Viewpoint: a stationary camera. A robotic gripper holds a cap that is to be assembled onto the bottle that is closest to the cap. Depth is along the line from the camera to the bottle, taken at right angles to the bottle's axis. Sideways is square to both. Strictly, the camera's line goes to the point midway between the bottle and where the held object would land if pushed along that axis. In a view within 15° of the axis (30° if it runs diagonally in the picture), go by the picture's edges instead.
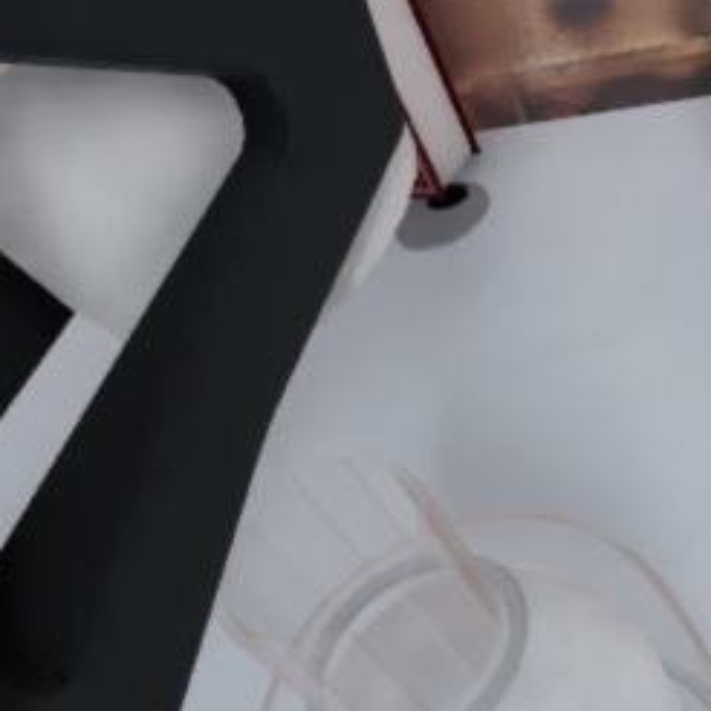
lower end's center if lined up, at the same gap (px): (144, 360)
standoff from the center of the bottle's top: 33 mm

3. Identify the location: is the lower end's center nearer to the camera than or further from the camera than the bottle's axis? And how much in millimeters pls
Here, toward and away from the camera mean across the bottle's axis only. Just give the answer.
5 mm further

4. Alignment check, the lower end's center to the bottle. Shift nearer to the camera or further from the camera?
nearer
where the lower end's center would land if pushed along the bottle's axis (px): (410, 448)
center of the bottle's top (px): (318, 548)
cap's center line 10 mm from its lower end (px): (197, 163)
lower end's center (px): (269, 241)
